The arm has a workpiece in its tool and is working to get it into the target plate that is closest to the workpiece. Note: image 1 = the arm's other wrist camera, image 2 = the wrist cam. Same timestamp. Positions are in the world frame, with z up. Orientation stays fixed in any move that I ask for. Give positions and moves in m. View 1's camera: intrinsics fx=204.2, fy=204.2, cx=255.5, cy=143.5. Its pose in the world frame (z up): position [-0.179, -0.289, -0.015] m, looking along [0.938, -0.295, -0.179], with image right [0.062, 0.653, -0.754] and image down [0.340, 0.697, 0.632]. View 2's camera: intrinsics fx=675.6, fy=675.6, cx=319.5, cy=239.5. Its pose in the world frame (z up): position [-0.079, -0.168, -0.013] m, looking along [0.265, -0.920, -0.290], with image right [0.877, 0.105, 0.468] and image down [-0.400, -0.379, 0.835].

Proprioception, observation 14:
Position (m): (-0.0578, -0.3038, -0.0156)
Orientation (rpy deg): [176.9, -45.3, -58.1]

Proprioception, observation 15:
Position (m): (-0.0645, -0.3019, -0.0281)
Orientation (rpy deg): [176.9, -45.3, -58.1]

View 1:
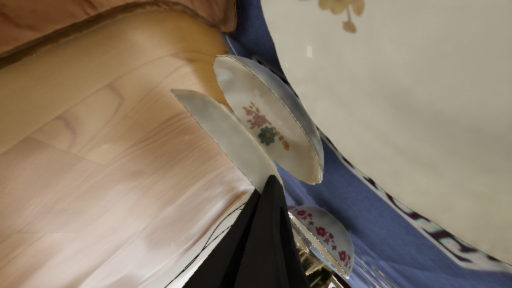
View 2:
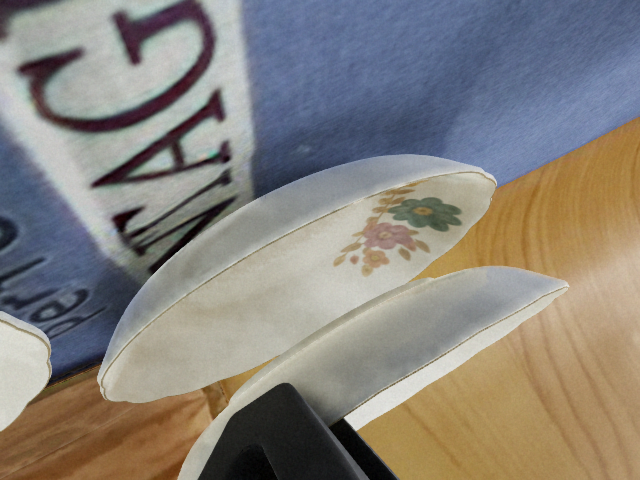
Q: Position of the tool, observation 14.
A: (-0.0578, -0.3038, -0.0156)
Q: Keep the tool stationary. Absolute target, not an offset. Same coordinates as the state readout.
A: (-0.0645, -0.3019, -0.0281)
